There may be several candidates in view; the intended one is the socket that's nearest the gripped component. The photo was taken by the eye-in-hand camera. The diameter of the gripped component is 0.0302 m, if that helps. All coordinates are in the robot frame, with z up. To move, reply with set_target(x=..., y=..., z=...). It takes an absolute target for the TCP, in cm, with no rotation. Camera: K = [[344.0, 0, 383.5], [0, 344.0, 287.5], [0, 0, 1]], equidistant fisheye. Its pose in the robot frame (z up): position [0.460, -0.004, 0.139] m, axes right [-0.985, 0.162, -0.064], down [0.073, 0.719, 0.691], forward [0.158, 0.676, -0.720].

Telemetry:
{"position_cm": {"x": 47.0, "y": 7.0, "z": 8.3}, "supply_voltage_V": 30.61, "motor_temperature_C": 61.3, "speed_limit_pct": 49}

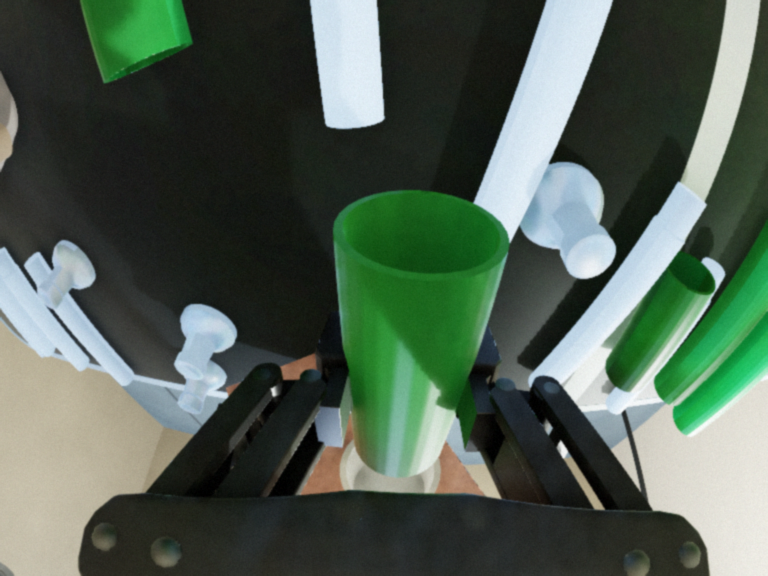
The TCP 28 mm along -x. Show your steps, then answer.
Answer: Now at {"x": 47.0, "y": 7.0, "z": 8.3}
Move by {"x": -2.8, "y": 0.0, "z": 0.0}
x: 47.0 - 2.8 = 44.2
y: 7.0 + 0.0 = 7.0
z: 8.3 + 0.0 = 8.3
Final answer: set_target(x=44.2, y=7.0, z=8.3)
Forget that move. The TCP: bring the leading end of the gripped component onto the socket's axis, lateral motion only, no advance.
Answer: set_target(x=47.2, y=7.0, z=8.8)
